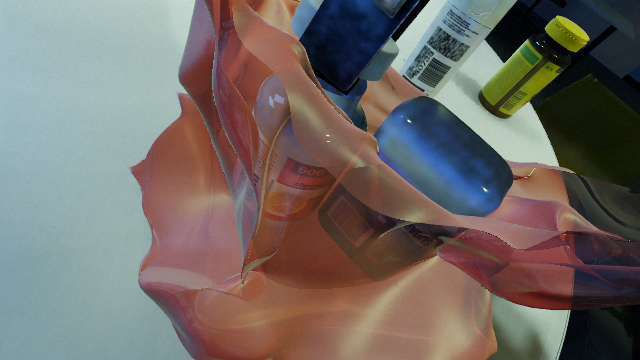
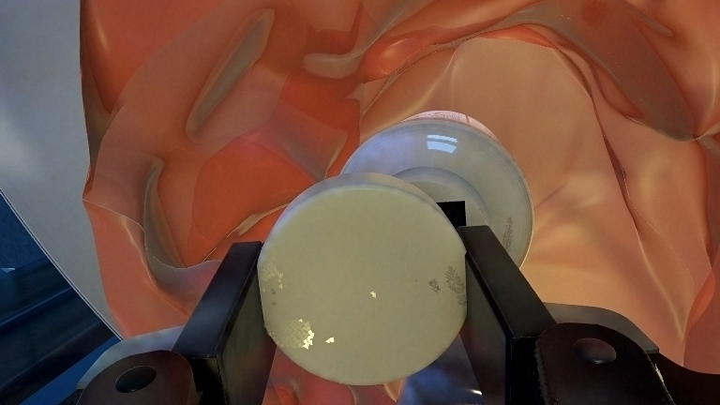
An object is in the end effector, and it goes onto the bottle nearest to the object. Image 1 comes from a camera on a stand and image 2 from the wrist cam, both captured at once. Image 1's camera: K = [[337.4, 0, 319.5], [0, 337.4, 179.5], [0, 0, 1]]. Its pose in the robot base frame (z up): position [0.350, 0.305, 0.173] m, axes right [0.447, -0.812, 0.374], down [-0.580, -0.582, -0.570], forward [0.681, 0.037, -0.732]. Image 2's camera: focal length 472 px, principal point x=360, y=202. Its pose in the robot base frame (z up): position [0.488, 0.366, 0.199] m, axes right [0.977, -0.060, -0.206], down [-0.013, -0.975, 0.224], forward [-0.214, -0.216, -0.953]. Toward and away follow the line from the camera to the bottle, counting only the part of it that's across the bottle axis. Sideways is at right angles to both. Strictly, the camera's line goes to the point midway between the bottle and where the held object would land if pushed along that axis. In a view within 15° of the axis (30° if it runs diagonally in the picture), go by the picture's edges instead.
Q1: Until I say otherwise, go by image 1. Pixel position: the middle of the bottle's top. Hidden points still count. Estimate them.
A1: x=335, y=71
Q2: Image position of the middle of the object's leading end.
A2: x=338, y=48
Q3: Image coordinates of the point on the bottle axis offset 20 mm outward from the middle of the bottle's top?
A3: x=356, y=29
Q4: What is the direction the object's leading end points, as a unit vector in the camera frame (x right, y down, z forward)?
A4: [-0.47, 0.67, 0.58]
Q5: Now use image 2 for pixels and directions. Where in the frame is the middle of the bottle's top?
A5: x=420, y=248
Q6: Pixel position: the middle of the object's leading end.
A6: x=363, y=268
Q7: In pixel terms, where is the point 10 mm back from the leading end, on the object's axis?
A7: x=363, y=288
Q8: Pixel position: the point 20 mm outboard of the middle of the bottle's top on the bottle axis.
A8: x=411, y=281
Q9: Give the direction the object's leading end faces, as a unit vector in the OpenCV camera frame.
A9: [0.00, -0.23, 0.97]
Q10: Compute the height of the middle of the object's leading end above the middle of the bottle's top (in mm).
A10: 15.0 mm
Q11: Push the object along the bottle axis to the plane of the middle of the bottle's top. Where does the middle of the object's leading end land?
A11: x=375, y=245
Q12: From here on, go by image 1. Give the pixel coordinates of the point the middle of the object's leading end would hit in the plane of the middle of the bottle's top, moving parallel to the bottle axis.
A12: x=323, y=79
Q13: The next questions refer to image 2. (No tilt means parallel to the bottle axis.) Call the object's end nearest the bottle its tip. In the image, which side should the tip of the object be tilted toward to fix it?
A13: Right
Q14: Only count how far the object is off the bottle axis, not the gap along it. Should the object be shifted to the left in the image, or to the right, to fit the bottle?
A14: It should be shifted to the right.
